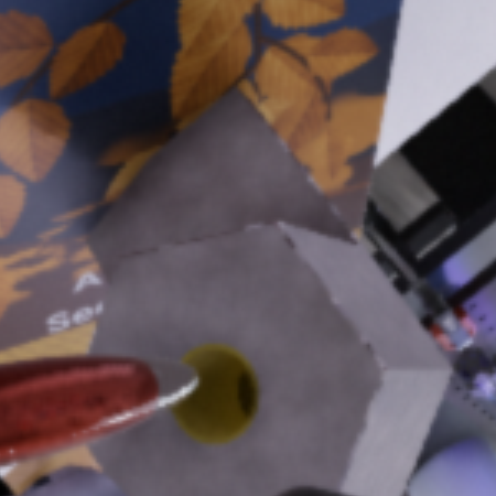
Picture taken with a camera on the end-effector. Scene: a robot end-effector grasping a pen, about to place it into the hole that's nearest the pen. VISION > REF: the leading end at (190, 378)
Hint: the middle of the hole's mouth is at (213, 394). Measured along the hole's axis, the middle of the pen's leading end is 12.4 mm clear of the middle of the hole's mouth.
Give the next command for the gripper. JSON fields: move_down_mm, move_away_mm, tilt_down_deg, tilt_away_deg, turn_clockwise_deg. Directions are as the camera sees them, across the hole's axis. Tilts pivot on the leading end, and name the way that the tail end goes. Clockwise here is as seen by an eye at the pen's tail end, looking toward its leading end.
{"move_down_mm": 2.8, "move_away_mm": 2.3, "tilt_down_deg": -5, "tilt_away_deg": -6, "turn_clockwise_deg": 0}
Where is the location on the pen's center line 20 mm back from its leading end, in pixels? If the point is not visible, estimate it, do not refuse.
(111, 393)
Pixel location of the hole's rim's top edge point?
(211, 348)
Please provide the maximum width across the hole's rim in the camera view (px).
90
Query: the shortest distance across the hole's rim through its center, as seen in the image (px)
80
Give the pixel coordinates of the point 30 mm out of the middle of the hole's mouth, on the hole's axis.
(119, 399)
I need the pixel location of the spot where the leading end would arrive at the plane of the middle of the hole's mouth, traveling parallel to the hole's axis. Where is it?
(225, 377)
